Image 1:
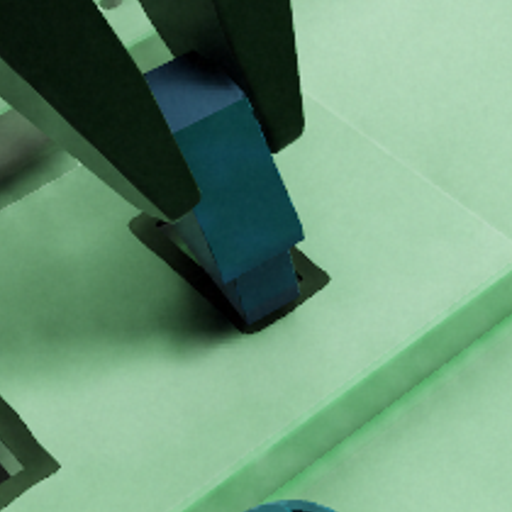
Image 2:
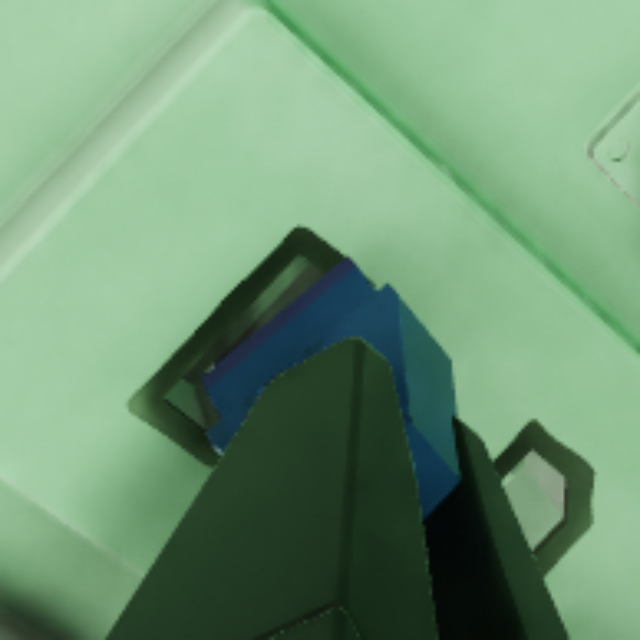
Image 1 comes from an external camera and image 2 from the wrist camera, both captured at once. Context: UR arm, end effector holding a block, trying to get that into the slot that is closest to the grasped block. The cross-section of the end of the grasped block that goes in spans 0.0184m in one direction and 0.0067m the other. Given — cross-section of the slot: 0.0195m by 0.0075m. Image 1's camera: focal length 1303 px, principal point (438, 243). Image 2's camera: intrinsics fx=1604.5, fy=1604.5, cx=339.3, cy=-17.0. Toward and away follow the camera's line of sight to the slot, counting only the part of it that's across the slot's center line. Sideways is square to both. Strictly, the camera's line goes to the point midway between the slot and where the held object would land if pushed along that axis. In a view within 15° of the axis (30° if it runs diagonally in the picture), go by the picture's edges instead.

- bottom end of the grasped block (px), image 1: (234, 260)
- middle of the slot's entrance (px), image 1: (227, 251)
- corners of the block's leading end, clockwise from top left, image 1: (171, 226), (221, 199), (301, 296), (248, 326)
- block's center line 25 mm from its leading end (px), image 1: (183, 96)
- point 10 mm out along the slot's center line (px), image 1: (213, 188)
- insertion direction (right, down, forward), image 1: [0.03, 0.69, 0.73]
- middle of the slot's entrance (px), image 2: (256, 347)
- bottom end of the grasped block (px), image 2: (293, 337)
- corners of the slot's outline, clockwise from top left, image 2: (299, 252), (351, 296), (214, 440), (160, 399)
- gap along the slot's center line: 1.8 mm
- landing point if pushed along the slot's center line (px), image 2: (288, 328)
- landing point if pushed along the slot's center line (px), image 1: (237, 271)

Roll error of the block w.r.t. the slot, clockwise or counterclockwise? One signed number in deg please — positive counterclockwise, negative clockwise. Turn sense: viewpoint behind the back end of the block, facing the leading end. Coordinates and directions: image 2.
-8

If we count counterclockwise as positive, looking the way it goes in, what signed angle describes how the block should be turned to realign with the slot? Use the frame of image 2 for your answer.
8°

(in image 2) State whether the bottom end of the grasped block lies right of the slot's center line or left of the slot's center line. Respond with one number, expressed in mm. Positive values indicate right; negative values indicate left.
+3.5

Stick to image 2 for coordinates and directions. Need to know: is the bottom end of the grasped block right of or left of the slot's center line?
right

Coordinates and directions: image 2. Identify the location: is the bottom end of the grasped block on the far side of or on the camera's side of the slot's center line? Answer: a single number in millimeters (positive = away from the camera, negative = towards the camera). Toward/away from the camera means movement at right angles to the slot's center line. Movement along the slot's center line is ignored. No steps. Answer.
-0.1

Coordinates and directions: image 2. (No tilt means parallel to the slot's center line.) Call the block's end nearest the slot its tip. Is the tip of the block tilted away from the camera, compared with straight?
No

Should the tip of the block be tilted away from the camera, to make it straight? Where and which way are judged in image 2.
Yes
